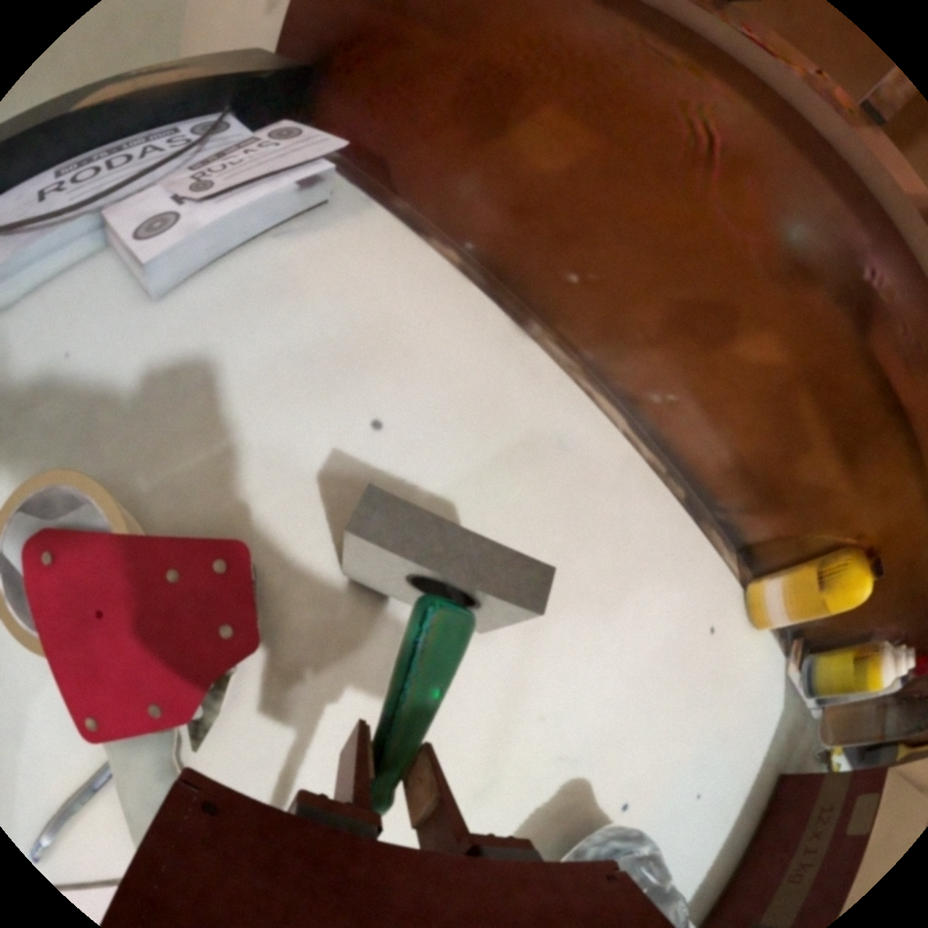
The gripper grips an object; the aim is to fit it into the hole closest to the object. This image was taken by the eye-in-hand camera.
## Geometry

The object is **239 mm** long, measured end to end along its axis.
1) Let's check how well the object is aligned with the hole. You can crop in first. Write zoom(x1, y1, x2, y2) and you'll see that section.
zoom(250, 510, 560, 820)
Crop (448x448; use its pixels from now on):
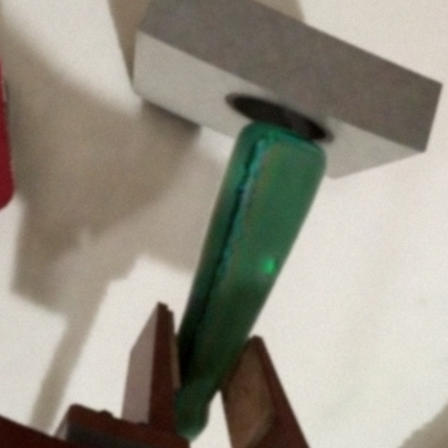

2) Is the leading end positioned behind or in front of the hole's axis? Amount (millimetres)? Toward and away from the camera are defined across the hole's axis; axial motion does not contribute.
8.0 mm in front

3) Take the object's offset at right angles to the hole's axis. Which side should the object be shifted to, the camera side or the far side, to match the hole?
The far side, 8.0 mm.

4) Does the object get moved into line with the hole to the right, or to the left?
left

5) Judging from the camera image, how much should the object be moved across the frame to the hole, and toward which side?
4.7 mm toward the left
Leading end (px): (287, 137)
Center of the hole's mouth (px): (279, 119)
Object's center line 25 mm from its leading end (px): (261, 207)
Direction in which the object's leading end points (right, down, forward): [0.32, -0.78, 0.54]
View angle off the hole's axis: 75°
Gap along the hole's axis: 6.9 mm
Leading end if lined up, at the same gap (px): (272, 137)
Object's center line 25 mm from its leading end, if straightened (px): (261, 207)
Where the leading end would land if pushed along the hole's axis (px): (294, 118)
